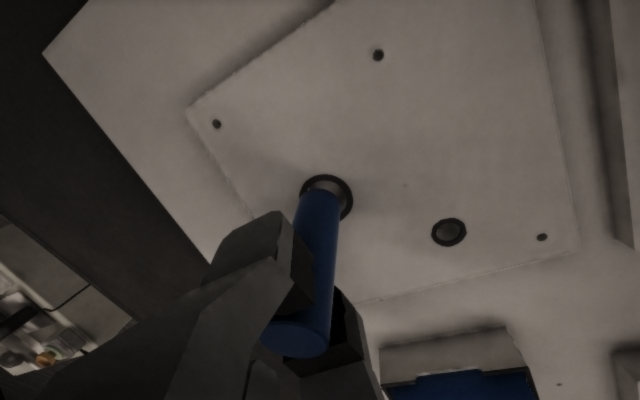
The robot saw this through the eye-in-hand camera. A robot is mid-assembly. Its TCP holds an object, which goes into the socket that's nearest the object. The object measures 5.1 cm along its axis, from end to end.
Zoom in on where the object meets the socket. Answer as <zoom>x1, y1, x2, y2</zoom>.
<zoom>200, 150, 410, 360</zoom>
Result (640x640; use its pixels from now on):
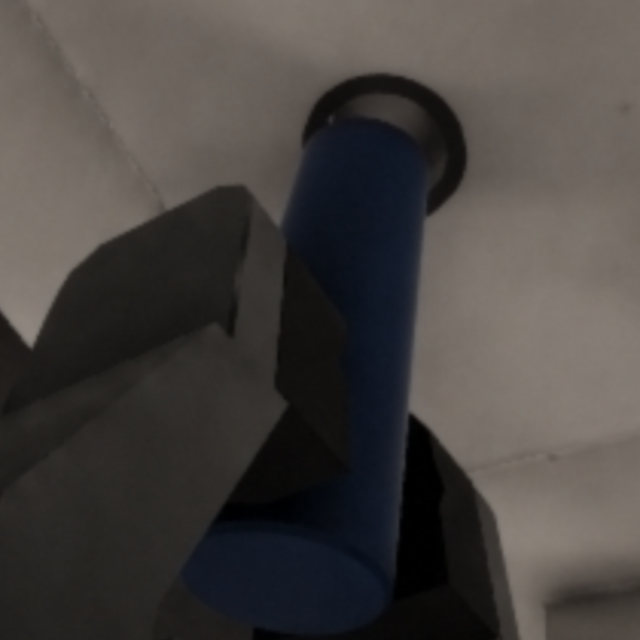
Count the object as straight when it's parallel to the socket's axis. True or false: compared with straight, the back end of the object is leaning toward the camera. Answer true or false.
false
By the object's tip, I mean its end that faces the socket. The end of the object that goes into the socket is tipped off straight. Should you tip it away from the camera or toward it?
away
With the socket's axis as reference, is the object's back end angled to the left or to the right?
right
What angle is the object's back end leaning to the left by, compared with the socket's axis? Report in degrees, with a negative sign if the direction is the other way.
-6
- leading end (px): (364, 168)
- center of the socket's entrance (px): (383, 152)
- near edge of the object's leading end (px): (383, 118)
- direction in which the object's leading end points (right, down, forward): [0.12, -0.58, 0.81]
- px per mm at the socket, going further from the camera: 6.8
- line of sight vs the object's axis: 37°
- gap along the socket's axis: 5 mm
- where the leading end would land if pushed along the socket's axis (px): (371, 150)
